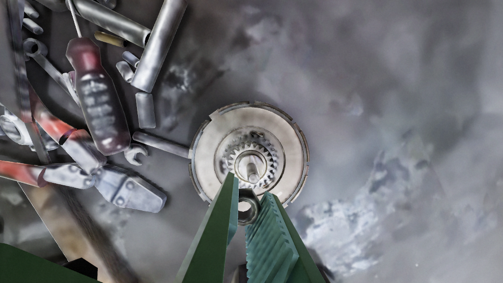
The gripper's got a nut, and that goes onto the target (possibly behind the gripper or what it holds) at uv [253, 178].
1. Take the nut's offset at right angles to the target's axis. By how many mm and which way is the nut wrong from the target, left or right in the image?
8.4 mm left

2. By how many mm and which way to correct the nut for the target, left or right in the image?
8.4 mm right

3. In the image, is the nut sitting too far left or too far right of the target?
Left

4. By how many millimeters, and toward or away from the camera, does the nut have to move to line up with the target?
2.3 mm toward the camera.

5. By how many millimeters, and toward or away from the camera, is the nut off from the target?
2.3 mm away from the camera.
